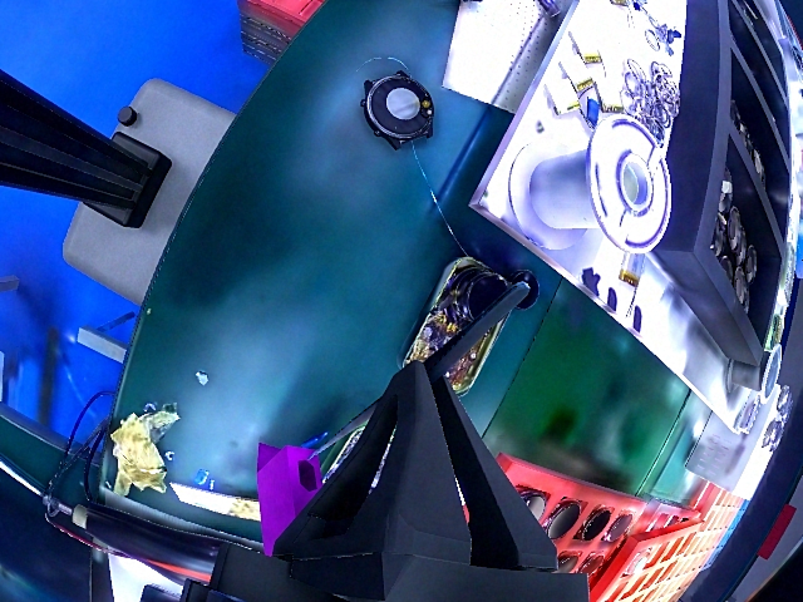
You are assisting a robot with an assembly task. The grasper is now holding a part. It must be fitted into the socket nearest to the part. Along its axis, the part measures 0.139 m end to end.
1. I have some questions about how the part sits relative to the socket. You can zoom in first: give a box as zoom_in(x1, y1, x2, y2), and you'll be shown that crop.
zoom_in(260, 400, 390, 530)
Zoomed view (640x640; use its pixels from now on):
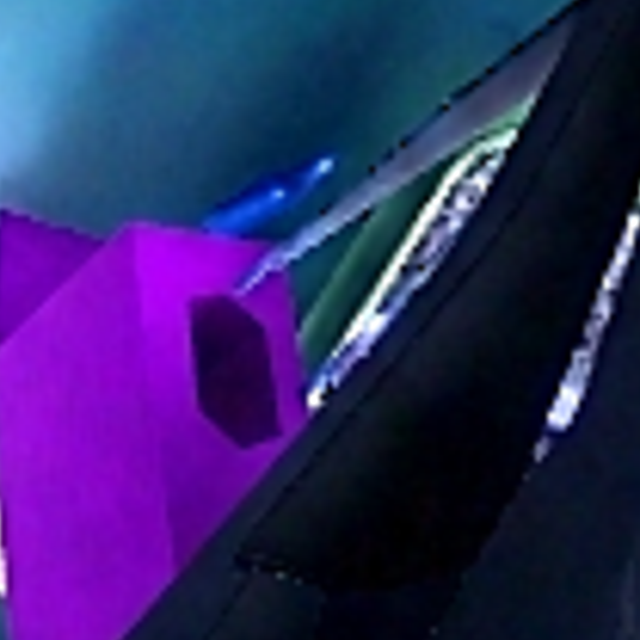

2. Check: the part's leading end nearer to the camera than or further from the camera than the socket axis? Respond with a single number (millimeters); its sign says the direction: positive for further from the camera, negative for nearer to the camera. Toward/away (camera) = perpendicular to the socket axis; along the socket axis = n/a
1.8

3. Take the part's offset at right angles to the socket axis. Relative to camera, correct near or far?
Near

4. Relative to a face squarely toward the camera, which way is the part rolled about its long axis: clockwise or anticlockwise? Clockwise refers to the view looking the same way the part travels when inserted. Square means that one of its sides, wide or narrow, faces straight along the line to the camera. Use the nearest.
Clockwise

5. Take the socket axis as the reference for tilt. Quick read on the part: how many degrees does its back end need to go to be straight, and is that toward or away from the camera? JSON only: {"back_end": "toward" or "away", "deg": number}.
{"back_end": "away", "deg": 2}

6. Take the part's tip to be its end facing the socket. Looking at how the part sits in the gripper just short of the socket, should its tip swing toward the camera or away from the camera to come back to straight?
Its tip should swing 2° toward the camera.

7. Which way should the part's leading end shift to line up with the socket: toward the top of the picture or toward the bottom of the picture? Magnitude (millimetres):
0.1 mm down

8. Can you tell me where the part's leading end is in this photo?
(268, 342)

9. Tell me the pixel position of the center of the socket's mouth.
(233, 369)

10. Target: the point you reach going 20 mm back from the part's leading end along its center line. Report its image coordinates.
(358, 270)

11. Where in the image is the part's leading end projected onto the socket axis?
(257, 351)

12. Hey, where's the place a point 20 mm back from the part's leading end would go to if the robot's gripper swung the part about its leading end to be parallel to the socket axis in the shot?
(364, 268)

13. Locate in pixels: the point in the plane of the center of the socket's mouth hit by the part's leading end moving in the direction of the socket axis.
(243, 361)

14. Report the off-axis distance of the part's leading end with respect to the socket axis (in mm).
1.8
